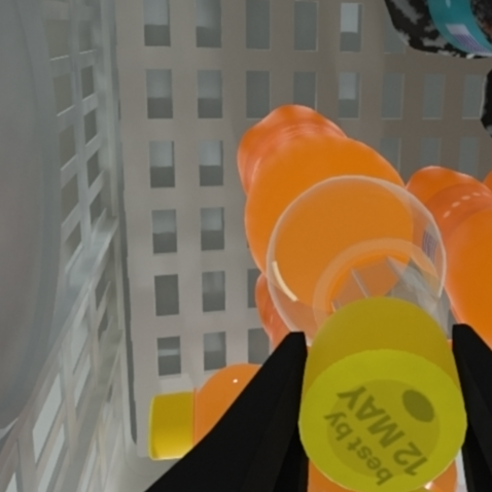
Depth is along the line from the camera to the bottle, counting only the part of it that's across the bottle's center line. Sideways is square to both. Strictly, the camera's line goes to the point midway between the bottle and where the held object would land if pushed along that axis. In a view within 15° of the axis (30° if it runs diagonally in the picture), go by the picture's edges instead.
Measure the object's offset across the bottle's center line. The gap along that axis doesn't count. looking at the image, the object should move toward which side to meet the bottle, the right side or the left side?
the right side

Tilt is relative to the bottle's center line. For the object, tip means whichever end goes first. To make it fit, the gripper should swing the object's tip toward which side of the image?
Left
